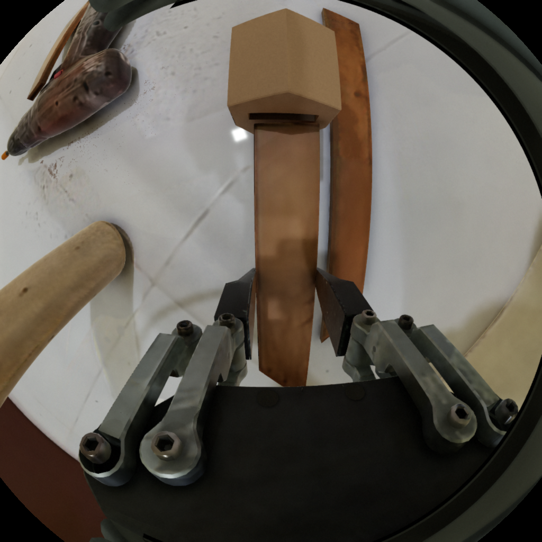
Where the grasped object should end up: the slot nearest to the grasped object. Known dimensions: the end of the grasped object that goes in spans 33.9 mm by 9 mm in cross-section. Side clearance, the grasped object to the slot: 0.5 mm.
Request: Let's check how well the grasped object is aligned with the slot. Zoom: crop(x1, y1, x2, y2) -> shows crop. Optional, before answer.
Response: crop(140, 100, 440, 400)
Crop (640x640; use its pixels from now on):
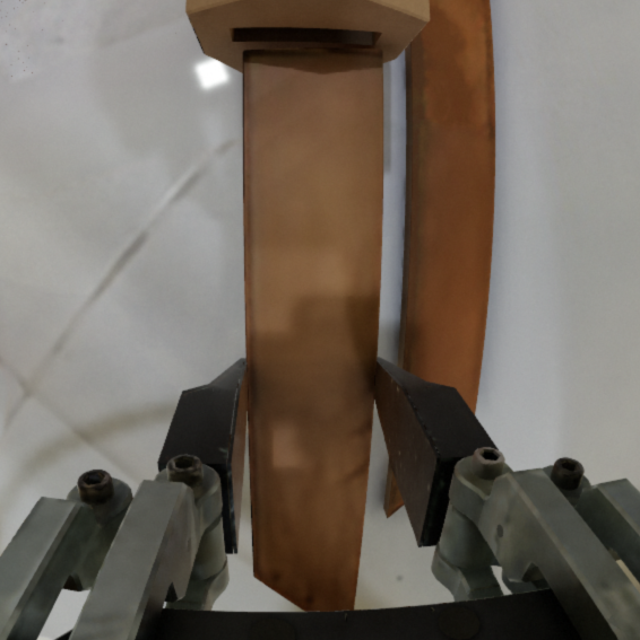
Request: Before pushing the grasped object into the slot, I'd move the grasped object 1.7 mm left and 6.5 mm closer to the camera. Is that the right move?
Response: Yes. It's already straight, so go ahead.
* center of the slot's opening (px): (305, 35)
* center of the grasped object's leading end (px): (312, 50)
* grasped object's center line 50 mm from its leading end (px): (313, 243)
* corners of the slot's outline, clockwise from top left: (229, 28), (382, 32), (374, 45), (232, 41)
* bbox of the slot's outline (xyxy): [229, 28, 382, 45]
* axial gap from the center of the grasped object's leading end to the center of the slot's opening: 1.9 mm
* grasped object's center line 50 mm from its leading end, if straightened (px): (311, 244)
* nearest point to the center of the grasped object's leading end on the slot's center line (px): (305, 42)
